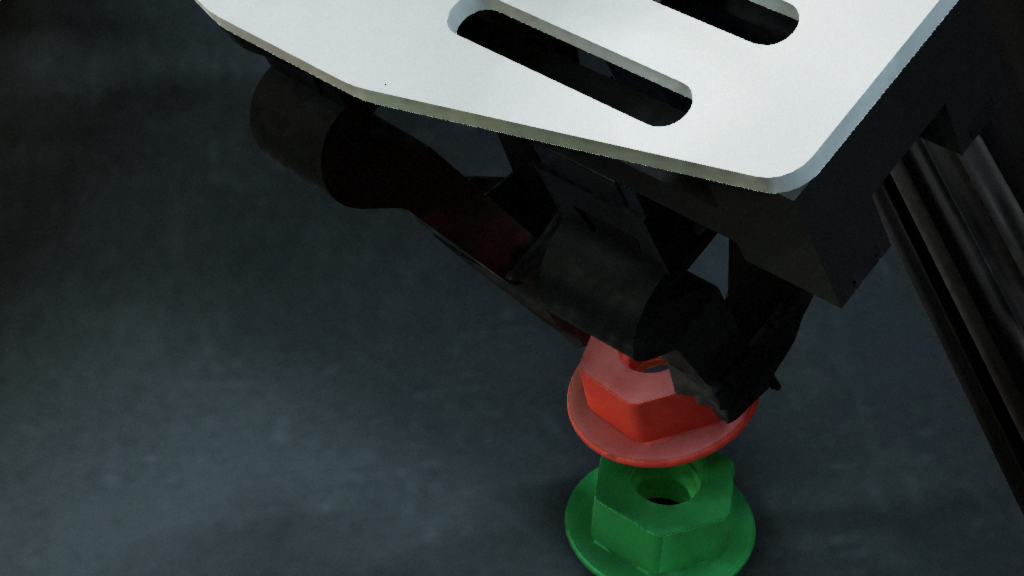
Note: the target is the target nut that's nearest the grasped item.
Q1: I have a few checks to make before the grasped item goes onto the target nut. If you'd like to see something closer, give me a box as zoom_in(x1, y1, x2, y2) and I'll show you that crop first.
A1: zoom_in(510, 226, 860, 576)
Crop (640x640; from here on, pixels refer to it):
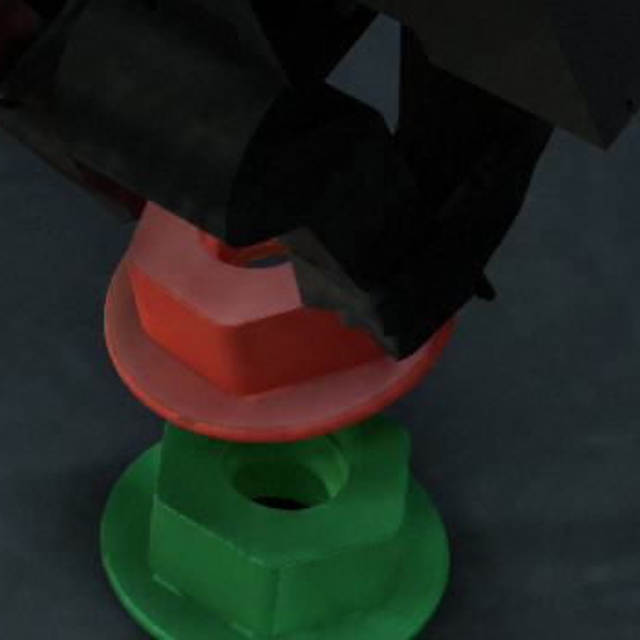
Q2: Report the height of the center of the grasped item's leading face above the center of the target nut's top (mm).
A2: 11
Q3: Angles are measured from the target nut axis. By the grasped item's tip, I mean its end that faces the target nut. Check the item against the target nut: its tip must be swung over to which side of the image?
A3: Left
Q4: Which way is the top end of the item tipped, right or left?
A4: It's tipped left.
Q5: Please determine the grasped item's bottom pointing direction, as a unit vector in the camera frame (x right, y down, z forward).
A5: [0.19, 0.70, 0.69]
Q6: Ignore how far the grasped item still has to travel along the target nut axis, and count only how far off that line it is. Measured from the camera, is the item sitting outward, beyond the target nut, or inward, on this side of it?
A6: Outward
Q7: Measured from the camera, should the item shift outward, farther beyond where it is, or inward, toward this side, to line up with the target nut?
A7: Inward
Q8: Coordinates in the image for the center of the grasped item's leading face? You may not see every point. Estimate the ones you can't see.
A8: (281, 309)
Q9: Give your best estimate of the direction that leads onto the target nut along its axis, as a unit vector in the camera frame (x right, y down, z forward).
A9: [-0.04, 0.75, 0.66]
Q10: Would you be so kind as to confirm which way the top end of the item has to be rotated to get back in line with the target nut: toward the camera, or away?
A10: Away
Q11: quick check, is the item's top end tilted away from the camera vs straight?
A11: no
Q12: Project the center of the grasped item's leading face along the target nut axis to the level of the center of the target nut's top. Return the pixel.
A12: (272, 387)
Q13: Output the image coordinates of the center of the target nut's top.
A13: (285, 462)
